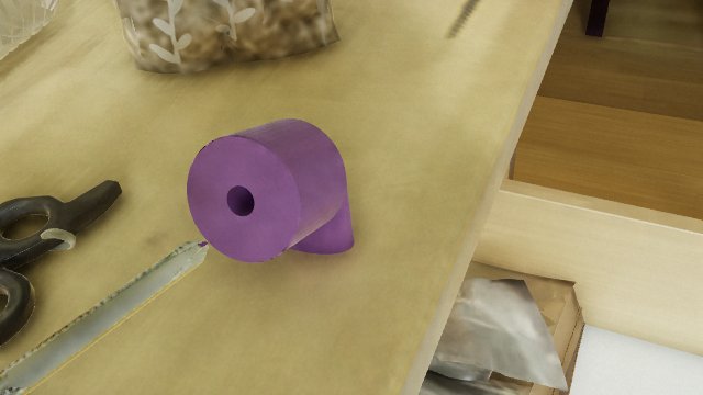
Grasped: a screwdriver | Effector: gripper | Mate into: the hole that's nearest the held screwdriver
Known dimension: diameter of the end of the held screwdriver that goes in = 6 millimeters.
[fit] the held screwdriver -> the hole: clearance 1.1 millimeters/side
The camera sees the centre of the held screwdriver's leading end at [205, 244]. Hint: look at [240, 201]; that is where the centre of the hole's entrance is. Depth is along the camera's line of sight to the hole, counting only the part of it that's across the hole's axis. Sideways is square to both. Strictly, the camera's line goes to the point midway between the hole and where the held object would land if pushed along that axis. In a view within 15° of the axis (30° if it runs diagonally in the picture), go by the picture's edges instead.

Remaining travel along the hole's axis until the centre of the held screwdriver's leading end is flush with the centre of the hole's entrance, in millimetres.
19.5 mm

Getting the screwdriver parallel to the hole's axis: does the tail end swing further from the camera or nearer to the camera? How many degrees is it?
12° nearer

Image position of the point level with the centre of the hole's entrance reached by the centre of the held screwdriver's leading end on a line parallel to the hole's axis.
[249, 220]

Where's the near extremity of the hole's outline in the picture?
[252, 195]

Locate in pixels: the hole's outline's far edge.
[229, 207]

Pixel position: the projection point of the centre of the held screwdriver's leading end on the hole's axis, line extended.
[194, 223]

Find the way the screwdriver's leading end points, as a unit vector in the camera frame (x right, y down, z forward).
[0.49, -0.43, 0.76]

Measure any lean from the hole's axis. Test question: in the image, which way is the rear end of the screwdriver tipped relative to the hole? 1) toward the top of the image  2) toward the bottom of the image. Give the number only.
2

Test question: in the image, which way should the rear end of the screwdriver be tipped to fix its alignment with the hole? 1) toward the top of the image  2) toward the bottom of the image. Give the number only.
1

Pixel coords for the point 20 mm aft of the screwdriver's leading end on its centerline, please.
[141, 290]

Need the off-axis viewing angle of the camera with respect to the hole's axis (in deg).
36

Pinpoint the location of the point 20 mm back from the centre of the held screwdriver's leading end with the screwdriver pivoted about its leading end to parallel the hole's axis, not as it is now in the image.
[147, 275]

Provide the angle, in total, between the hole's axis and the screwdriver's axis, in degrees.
14

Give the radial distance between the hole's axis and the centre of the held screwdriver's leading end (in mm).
5.4
